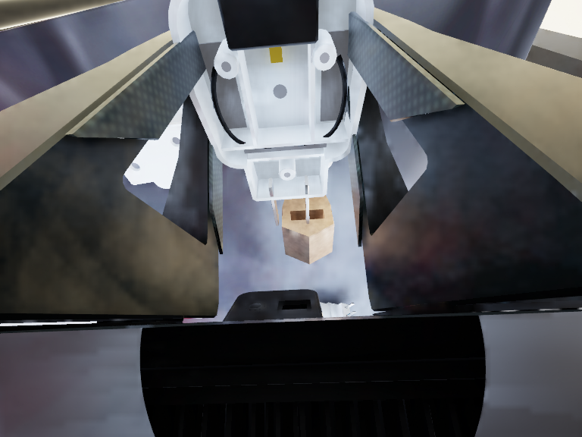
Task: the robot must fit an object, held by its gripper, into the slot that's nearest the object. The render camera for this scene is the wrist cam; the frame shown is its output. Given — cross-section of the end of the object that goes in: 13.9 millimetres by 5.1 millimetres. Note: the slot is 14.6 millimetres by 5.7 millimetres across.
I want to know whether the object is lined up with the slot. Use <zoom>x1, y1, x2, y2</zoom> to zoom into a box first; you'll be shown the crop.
<zoom>200, 80, 380, 260</zoom>
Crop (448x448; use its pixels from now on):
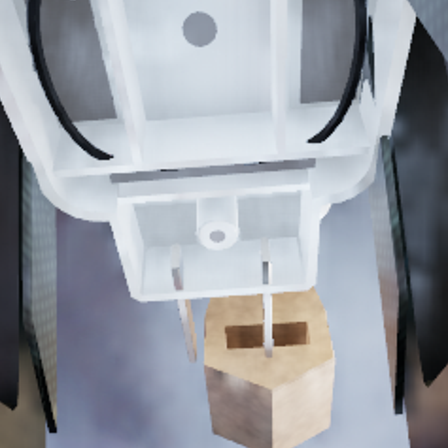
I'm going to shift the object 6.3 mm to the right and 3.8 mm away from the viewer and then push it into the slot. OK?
Not yet. Tilt the object's rear end 7° away from the viewer, pivoting on its leading end. Then make that move, and guide it straight in.
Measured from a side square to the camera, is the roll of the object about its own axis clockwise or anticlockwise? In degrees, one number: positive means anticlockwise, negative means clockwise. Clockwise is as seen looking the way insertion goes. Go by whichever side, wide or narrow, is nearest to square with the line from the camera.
-3
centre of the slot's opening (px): (266, 335)
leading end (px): (230, 349)
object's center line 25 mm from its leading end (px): (218, 238)
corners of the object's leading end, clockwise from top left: (189, 340), (270, 334), (273, 358), (189, 364)
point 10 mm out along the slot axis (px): (265, 291)
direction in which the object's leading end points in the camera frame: [0.07, 0.61, 0.79]
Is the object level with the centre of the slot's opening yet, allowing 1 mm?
yes
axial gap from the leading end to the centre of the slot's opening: 1.0 mm
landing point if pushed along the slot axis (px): (230, 353)
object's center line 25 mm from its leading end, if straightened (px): (219, 225)
